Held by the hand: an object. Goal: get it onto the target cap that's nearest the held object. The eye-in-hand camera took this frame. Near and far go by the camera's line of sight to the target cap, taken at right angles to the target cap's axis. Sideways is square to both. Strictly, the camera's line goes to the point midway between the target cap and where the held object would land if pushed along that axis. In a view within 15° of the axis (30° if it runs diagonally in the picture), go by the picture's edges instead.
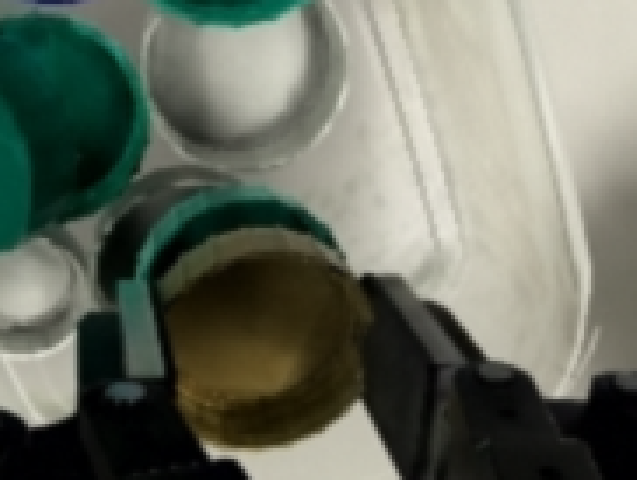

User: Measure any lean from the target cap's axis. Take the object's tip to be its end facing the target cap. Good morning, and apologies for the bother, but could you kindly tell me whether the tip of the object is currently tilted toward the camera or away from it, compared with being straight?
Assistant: Toward
